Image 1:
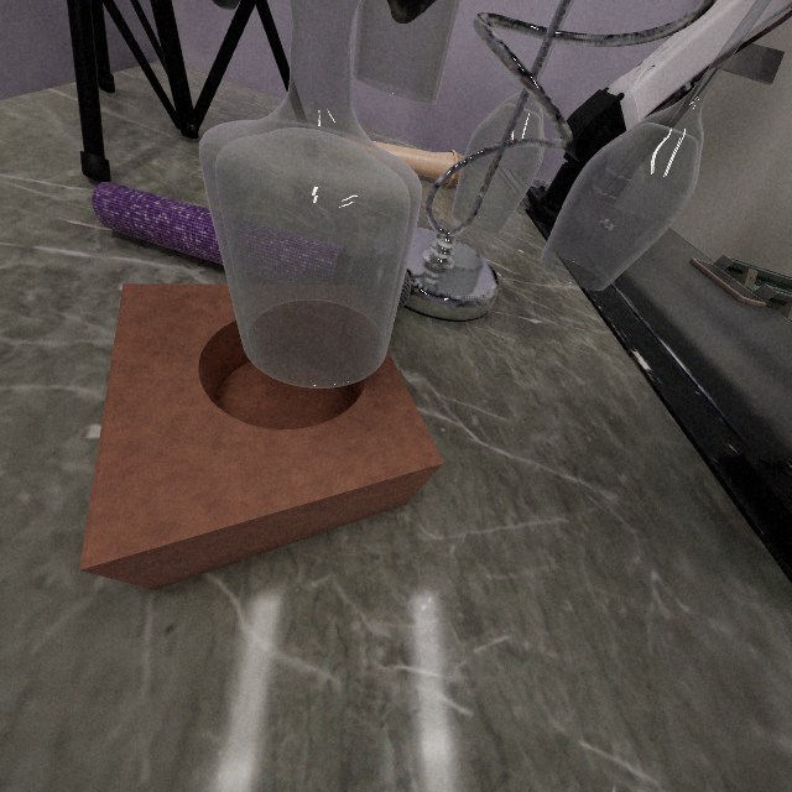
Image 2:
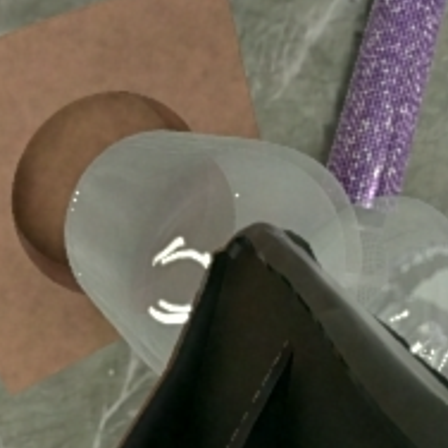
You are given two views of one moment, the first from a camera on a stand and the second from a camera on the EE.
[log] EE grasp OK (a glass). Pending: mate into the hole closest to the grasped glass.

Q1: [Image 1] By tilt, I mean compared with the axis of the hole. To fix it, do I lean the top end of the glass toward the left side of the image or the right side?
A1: Right side

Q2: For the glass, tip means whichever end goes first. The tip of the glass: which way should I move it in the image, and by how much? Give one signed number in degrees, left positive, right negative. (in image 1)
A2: 3°

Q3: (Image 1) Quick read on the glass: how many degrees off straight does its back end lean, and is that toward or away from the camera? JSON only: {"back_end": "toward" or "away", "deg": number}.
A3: {"back_end": "away", "deg": 4}

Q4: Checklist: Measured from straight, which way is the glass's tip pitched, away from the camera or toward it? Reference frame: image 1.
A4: The tip is pitched 4° toward the camera.

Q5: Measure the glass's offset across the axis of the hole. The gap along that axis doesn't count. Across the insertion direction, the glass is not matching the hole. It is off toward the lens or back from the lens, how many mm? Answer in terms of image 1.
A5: Back from the lens, 13.6 mm.

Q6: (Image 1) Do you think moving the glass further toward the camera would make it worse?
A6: No

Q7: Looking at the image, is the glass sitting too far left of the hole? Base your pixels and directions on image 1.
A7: No
